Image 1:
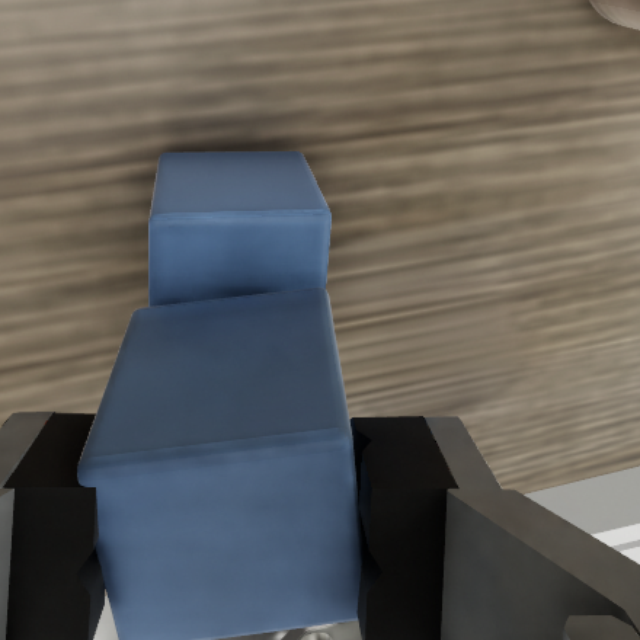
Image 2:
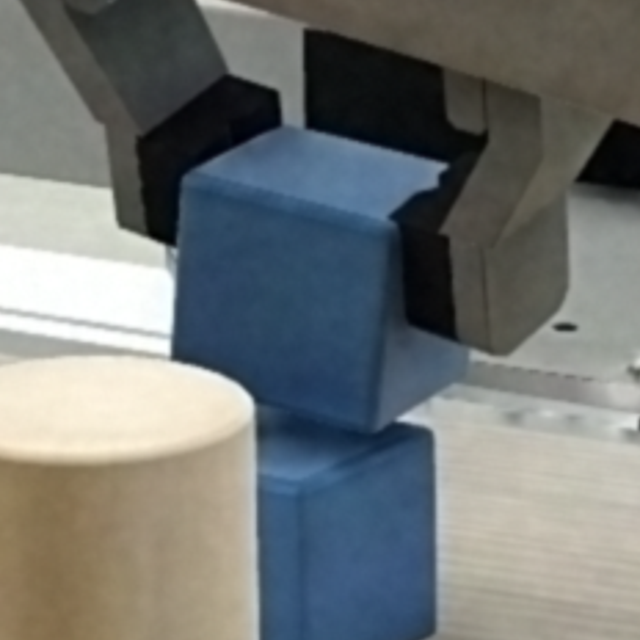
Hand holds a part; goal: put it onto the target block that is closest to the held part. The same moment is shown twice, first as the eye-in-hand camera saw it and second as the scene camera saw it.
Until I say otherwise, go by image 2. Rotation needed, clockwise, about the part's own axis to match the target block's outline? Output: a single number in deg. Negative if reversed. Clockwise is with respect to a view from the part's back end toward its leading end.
9
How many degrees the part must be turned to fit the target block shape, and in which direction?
9° clockwise
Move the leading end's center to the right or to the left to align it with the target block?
Left
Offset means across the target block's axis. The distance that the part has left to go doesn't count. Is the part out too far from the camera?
Yes
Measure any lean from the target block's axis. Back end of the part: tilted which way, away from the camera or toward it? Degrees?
Toward the camera, 3°
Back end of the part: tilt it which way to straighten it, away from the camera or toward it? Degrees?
Away from the camera, 3°
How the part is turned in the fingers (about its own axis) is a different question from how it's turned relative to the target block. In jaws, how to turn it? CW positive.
+9°
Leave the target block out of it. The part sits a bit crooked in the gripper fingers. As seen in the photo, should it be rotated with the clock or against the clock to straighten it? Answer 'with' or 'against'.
with
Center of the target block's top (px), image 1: [240, 299]
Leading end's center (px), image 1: [241, 370]
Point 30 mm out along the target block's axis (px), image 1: [258, 465]
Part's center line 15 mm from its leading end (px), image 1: [234, 456]
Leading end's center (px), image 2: [318, 379]
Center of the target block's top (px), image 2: [277, 435]
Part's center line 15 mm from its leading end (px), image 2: [330, 267]
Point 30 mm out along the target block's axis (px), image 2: [272, 202]
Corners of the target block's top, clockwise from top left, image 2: [114, 446], [254, 386], [438, 423], [300, 486]
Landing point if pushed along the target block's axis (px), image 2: [319, 415]
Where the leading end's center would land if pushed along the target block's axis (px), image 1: [239, 349]
